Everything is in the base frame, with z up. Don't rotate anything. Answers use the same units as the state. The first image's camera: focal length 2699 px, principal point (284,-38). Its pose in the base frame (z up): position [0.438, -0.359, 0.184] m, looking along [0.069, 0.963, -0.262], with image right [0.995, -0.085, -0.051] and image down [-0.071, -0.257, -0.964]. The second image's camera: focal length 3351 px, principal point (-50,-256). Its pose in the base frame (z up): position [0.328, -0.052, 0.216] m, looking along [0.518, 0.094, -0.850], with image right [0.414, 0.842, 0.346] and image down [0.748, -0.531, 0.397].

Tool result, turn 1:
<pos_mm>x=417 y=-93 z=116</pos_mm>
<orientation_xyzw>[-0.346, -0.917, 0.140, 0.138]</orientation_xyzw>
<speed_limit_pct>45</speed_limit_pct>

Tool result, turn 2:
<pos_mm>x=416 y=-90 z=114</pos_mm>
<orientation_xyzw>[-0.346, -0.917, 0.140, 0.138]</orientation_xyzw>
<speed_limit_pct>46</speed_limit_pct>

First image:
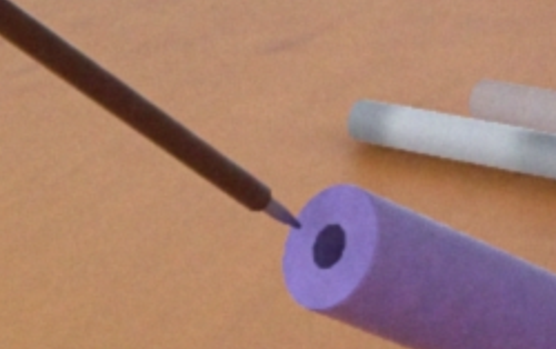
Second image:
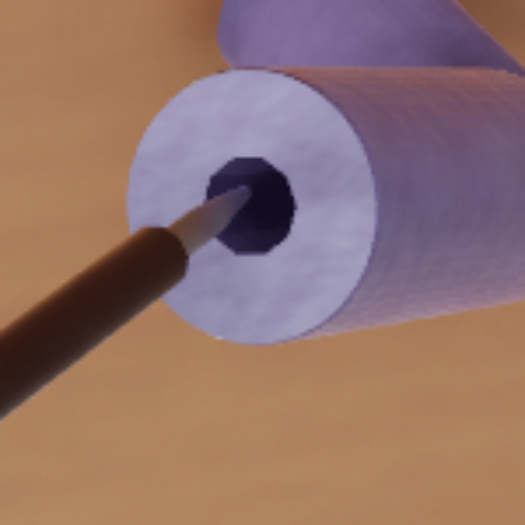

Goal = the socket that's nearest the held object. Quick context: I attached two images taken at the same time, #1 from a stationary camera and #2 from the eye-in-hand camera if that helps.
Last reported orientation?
[-0.346, -0.917, 0.140, 0.138]

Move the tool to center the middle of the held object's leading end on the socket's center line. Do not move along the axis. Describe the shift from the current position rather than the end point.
x=1 y=-2 z=-1

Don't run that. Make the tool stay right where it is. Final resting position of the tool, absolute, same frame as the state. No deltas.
x=416 y=-90 z=114
